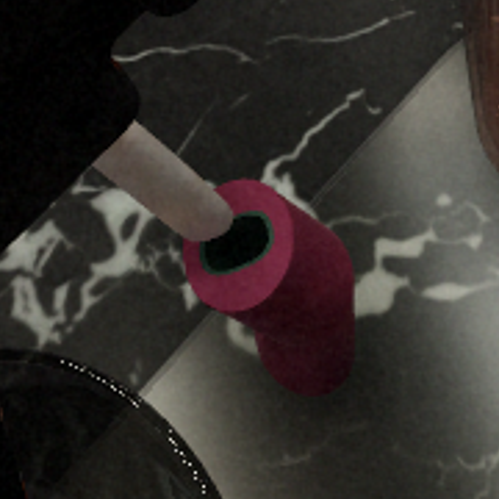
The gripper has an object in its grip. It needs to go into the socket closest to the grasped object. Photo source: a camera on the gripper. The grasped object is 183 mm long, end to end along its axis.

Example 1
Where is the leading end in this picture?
(218, 231)
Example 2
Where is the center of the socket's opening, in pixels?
(235, 242)
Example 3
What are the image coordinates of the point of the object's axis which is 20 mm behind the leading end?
(168, 189)
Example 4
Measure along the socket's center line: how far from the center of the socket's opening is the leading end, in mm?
2.3 mm
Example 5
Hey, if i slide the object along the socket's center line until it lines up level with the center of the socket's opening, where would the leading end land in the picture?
(223, 234)
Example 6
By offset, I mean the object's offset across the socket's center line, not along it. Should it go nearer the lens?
Yes
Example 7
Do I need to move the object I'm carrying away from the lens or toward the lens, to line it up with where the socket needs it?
I need to move it toward the lens.
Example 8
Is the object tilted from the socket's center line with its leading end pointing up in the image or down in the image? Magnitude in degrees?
down, 6 degrees
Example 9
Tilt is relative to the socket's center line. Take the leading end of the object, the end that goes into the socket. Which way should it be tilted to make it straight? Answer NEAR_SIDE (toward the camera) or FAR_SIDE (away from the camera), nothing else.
FAR_SIDE
